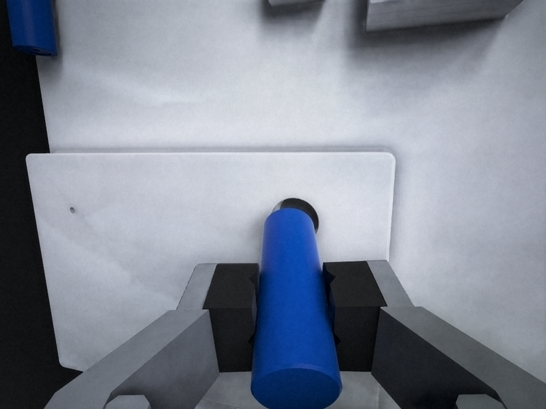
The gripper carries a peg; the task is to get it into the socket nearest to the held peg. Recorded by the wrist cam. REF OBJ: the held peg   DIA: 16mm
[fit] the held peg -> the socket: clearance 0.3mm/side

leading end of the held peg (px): (288, 228)
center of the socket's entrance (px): (293, 222)
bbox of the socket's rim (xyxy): [270, 198, 318, 245]
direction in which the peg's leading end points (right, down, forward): [0.02, -0.51, 0.86]
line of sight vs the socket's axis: 18 degrees
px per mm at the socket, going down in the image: 2.8
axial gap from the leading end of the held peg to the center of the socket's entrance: 7.9 mm
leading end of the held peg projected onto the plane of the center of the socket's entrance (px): (293, 222)
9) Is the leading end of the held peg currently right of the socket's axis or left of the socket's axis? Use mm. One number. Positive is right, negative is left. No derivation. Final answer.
-0.1
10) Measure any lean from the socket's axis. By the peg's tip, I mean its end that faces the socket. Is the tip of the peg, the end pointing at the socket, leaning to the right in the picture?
No
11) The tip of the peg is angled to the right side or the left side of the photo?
It is angled to the left side.
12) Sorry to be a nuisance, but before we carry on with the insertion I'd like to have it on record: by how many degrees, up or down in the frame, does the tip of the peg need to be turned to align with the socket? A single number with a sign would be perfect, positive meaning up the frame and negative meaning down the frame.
-20°
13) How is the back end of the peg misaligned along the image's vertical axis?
Tilted down
